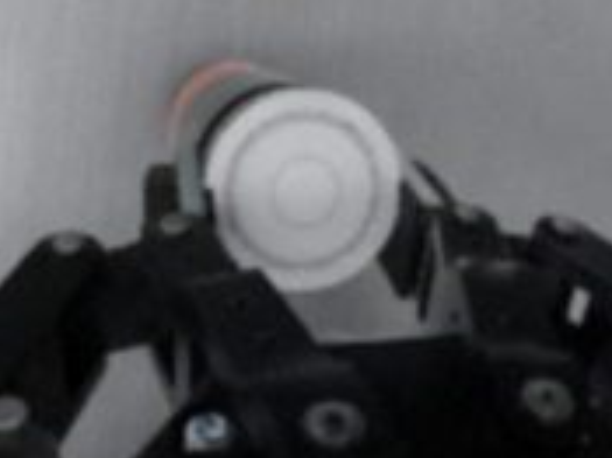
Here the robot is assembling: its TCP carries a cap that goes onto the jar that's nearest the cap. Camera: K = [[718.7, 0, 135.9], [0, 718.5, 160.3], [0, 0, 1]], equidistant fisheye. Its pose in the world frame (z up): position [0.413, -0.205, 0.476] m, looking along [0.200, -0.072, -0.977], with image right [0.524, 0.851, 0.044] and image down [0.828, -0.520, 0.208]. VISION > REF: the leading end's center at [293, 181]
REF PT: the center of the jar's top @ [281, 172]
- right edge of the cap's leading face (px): [383, 181]
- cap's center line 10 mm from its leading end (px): [302, 190]
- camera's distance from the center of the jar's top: 16.4 cm
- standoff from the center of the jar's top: 9.9 mm
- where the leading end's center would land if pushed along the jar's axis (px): [282, 171]

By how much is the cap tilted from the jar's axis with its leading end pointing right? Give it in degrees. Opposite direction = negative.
4

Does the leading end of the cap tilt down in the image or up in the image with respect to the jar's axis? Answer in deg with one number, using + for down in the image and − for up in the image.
4

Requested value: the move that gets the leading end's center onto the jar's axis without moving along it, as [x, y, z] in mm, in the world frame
[0.1, -0.2, 0.0]

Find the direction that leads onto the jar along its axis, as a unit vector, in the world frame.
[0.00, 0.00, -1.00]
